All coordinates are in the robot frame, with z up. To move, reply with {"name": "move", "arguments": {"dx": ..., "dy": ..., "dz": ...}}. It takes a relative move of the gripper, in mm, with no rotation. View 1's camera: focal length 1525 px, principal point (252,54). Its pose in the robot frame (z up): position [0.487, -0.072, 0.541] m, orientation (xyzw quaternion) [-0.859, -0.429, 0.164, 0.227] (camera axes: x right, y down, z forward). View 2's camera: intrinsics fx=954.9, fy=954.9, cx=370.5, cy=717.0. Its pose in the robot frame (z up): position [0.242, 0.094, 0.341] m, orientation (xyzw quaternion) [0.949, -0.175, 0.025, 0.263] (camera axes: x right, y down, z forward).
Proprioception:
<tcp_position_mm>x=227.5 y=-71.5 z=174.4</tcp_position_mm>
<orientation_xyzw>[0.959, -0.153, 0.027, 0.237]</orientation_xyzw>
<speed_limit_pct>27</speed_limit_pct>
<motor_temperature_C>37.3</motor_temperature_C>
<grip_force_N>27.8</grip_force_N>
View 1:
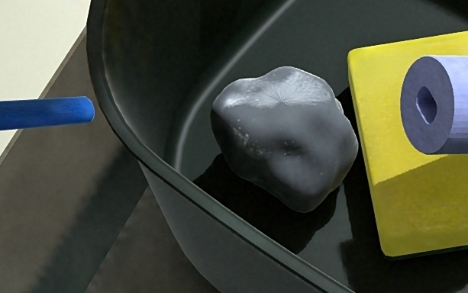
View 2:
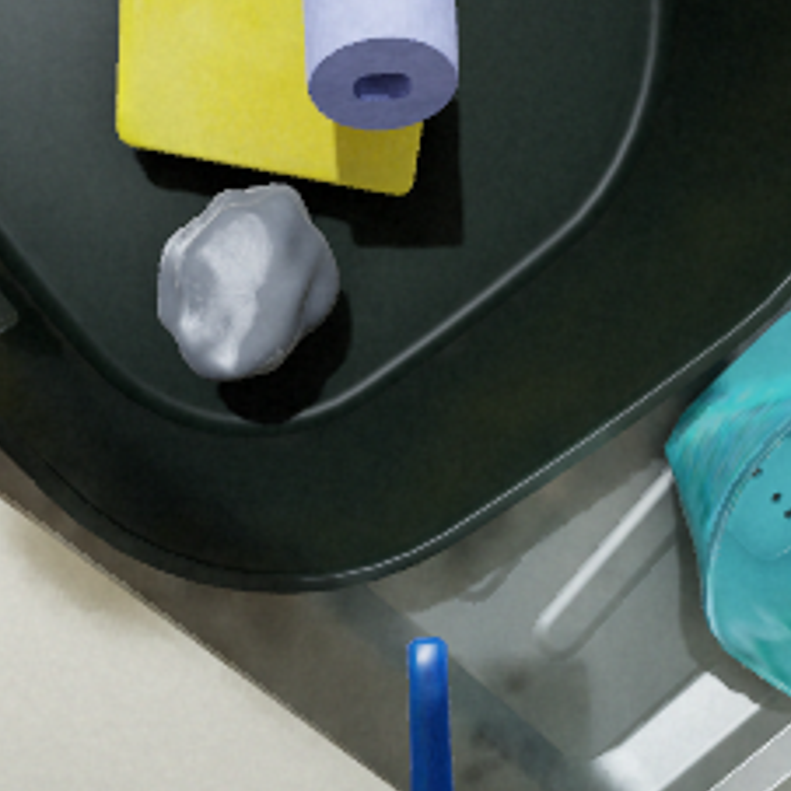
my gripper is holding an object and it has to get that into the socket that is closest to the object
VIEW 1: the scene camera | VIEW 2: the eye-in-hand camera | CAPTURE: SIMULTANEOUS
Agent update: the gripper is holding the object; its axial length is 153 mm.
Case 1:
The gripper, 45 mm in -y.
{"name": "move", "arguments": {"dx": 0.0, "dy": -45.0, "dz": 0.0}}
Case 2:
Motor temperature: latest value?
37.3 C
